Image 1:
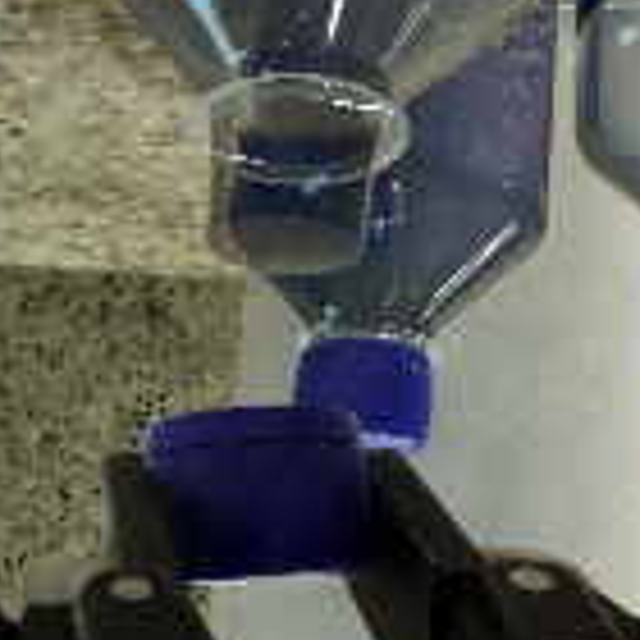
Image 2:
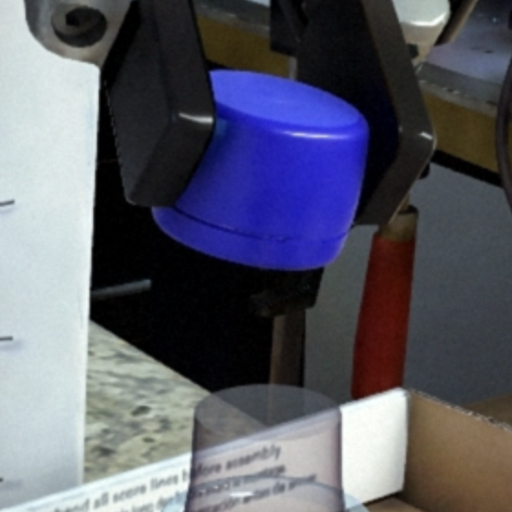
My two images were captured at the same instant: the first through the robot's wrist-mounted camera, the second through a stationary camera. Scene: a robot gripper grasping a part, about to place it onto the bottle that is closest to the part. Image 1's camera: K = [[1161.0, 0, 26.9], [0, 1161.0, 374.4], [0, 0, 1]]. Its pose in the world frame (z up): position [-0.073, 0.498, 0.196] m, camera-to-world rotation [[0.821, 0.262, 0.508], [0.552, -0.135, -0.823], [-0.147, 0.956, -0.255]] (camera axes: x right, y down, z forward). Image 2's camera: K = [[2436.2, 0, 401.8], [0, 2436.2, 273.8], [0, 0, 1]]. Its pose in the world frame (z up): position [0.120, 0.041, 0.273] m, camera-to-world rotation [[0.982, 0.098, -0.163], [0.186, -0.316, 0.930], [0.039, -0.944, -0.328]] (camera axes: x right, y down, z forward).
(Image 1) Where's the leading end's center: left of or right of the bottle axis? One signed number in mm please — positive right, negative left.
-2.5
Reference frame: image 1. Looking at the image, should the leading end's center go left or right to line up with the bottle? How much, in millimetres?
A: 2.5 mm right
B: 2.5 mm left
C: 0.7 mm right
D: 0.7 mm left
A
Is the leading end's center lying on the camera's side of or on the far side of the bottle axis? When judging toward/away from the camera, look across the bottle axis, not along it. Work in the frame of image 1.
camera's side
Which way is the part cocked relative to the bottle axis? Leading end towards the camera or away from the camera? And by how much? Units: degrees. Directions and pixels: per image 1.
6 deg towards
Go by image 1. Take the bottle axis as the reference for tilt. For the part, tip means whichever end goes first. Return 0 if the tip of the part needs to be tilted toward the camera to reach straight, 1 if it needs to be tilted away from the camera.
1
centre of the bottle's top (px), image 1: (283, 247)
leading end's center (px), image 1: (248, 421)
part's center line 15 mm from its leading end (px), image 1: (256, 529)
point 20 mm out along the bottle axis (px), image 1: (271, 376)
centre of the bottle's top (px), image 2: (268, 411)
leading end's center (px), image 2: (245, 234)
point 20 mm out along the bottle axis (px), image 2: (270, 289)
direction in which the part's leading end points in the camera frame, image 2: [-0.23, 0.92, 0.31]
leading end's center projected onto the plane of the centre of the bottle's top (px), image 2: (242, 406)
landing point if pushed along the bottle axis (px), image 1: (267, 236)
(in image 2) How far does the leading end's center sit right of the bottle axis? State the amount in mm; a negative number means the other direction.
-4.0
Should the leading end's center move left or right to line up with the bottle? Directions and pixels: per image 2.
right
